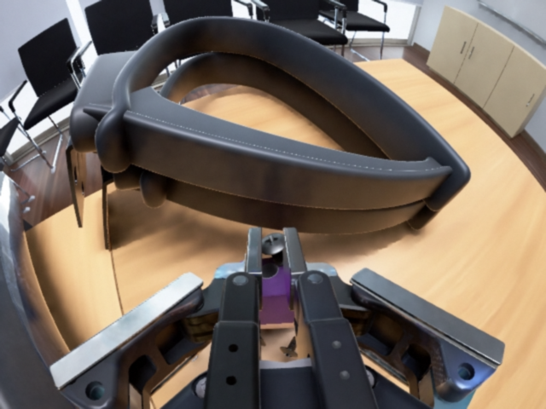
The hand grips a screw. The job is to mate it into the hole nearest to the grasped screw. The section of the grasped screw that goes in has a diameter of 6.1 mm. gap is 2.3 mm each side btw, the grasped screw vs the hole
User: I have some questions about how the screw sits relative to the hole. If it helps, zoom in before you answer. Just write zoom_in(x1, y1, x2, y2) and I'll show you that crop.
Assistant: zoom_in(230, 210, 330, 310)
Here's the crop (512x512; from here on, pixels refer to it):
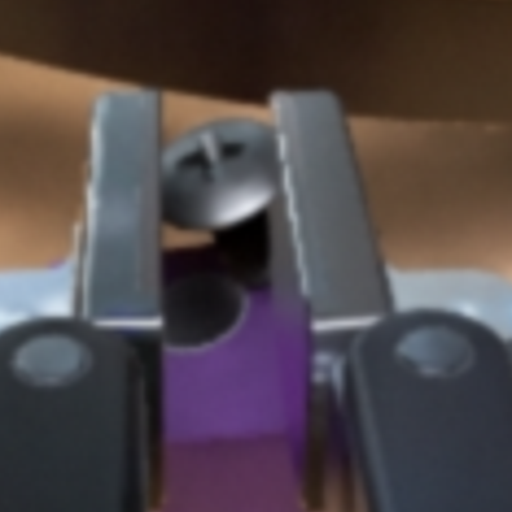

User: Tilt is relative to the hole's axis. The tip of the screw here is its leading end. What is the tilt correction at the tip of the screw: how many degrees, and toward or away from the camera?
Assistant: 5° toward the camera

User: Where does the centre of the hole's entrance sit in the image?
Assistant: [195, 311]

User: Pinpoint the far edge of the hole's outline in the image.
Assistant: [184, 280]

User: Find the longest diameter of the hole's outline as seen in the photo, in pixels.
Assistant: 99

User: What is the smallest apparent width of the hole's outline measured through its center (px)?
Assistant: 67

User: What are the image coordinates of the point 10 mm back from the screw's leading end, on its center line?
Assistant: [234, 212]

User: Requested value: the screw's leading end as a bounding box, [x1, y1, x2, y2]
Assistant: [232, 250, 287, 294]

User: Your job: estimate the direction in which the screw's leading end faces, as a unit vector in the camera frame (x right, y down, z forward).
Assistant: [0.28, 0.78, 0.57]

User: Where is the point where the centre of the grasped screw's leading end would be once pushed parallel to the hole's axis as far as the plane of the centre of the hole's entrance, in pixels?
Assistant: [264, 285]
